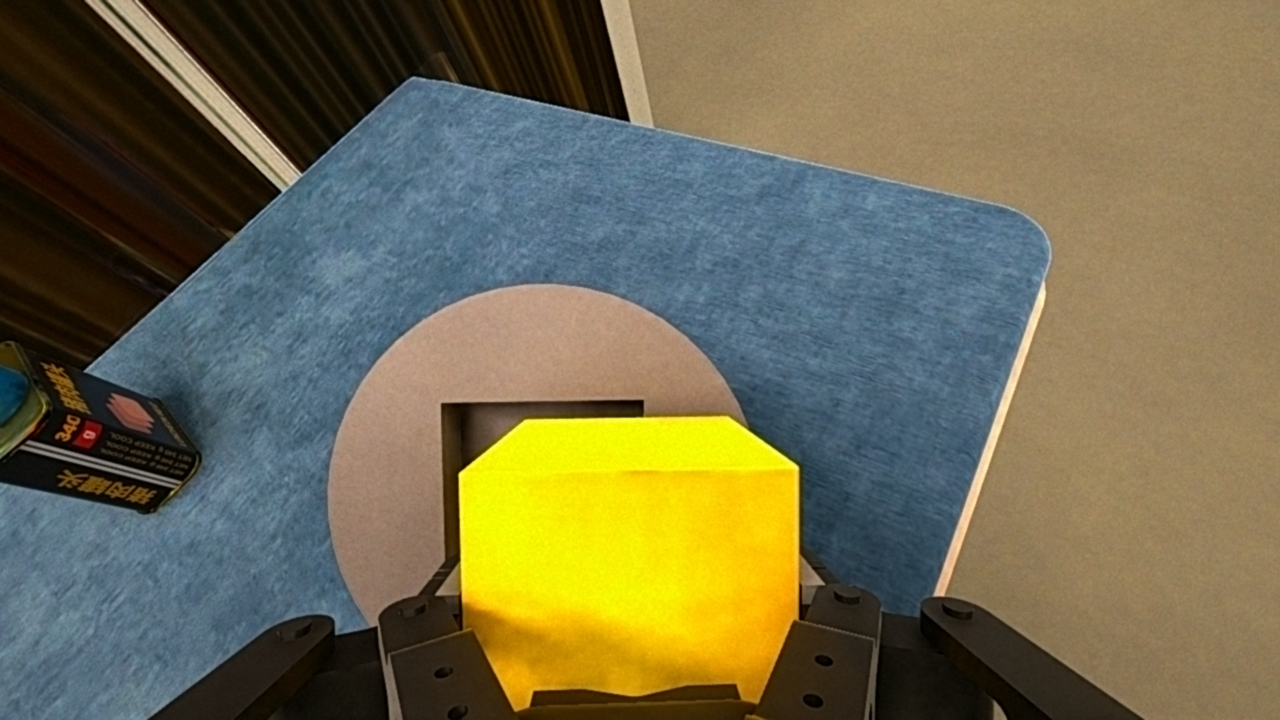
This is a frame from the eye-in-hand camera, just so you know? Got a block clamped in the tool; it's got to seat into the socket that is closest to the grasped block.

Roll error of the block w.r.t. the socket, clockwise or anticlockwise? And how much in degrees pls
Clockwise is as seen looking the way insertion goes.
0°
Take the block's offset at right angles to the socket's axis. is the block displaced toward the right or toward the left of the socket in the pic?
toward the right
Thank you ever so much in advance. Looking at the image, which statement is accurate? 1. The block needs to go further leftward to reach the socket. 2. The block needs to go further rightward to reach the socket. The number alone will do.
1
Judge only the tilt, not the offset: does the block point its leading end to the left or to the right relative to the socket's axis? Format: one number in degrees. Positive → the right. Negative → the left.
-2
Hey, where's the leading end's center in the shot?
[628, 518]
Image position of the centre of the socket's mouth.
[544, 501]
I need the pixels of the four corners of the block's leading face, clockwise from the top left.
[524, 419], [728, 416], [729, 614], [528, 620]
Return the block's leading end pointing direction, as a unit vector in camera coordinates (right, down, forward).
[-0.03, -0.04, 1.00]
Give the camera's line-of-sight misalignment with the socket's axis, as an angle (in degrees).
20
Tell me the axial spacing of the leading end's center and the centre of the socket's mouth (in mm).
2.2
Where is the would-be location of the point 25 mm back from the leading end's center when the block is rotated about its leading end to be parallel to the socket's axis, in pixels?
[627, 547]
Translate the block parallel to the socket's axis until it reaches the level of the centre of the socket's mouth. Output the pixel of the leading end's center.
[628, 516]
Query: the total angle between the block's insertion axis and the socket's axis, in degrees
2
